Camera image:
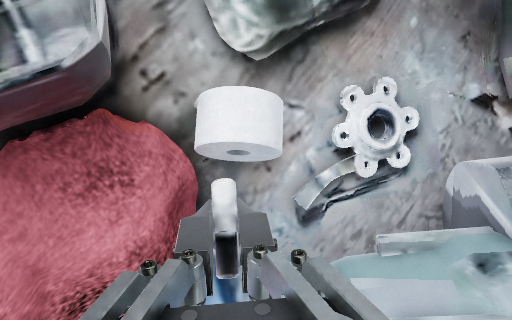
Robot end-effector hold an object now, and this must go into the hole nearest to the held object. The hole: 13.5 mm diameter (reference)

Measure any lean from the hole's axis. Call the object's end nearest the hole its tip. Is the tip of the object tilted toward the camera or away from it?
away
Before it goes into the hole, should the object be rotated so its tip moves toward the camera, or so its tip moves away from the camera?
It should be rotated so its tip moves toward the camera.
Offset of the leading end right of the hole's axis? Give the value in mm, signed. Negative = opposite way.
-7.1
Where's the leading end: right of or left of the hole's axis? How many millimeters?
Left, 7.1 mm
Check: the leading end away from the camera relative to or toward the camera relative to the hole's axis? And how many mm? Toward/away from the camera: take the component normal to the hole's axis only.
Can't tell exactly from this view: probably between 13.0 mm toward and 2.0 mm toward. I'd look again from closer, or from another side.
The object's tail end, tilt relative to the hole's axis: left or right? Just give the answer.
Right
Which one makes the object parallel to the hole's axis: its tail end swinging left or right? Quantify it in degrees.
Left, 5.6°
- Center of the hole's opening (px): [238, 152]
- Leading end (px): [223, 180]
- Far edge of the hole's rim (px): [238, 155]
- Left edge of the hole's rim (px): [225, 152]
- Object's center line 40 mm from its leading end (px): [227, 259]
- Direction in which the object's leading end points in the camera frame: [-0.07, -0.94, 0.33]
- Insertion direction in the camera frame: [0.04, -0.98, 0.21]
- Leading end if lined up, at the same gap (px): [237, 182]
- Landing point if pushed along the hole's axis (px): [225, 150]
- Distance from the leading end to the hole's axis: 8.1 mm
